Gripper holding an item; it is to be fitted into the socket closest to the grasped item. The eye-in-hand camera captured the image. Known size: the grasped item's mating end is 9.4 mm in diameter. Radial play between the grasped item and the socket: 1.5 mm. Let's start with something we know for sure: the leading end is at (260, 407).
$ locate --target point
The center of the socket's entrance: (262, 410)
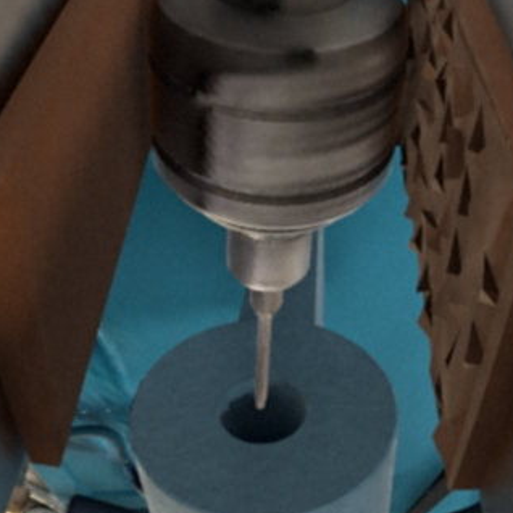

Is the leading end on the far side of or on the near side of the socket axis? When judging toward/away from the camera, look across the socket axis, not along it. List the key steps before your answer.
Leading end at (260, 407), socket at (262, 410)
Gap along the axis ≈ 5.1 mm
Pushed straight in, it lands at (261, 428)
Its miss has a component of 18.8 px to the near side
Scale that way ≈ 5.49 px/mm
Offset = 18.8 / 5.49 = 3.4 mm
Answer: near side
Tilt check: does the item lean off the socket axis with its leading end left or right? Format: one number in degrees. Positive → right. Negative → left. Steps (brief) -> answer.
Leading end at (260, 407)
50 mm back along its center line: (277, 95)
If it were straight, that would be at (235, 95)
The difference has a component of 41.9 px right
At about 10.05 px/mm, that's 41.9 / 10.05 = 4.2 mm
Its rear end leans asin(4.2 / 50) = 5° that way, so its leading end points left
Answer: -5
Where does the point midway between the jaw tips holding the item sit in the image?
(279, 7)
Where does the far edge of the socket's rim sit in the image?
(260, 377)
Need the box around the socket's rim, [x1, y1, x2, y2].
[218, 377, 307, 444]
